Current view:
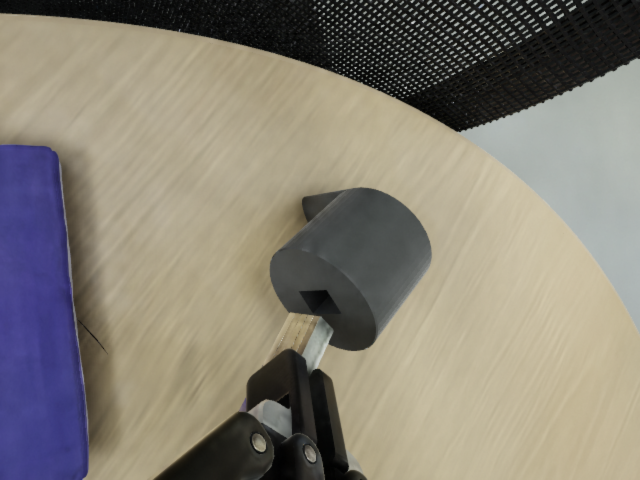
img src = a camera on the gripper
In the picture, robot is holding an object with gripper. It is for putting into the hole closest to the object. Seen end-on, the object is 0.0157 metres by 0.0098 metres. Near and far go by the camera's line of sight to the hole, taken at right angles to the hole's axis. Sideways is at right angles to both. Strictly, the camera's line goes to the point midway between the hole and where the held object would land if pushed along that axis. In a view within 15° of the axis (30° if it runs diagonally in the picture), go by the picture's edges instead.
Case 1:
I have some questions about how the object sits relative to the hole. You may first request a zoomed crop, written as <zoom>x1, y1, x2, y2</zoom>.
<zoom>270, 270, 380, 380</zoom>
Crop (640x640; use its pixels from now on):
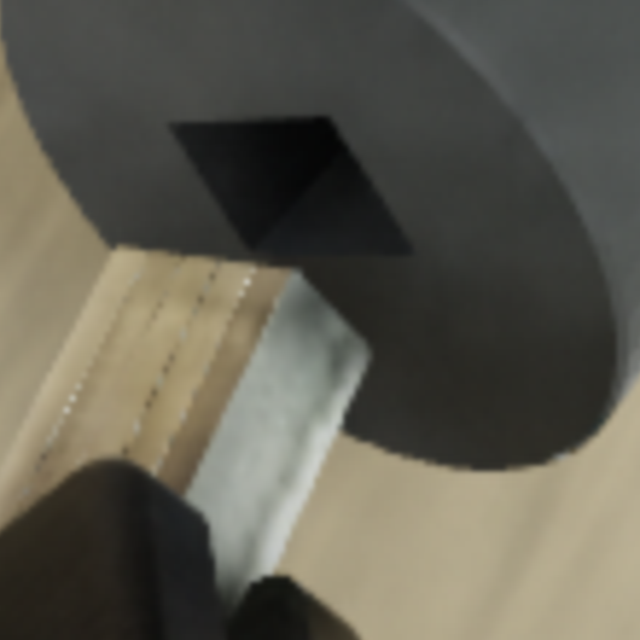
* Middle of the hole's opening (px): x=288, y=187
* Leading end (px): x=244, y=294
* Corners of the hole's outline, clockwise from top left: x=165, y=123, x=333, y=116, x=418, y=255, x=248, y=253
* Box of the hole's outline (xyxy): [165, 116, 418, 255]
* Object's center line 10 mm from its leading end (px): x=179, y=427
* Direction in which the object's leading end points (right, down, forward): [0.40, -0.76, 0.51]
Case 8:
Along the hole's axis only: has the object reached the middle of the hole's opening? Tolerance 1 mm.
No
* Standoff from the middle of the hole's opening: 8.3 mm
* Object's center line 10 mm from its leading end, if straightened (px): x=150, y=399
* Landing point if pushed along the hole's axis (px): x=317, y=212
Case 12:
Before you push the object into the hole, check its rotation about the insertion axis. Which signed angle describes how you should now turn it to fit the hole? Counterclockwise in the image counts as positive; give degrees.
+11°
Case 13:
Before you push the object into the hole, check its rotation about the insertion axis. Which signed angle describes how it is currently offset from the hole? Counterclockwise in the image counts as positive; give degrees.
-11°
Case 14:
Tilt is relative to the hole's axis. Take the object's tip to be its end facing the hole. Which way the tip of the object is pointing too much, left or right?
It points too much to the left.
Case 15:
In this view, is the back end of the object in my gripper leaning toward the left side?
No
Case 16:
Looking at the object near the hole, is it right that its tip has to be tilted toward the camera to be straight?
No
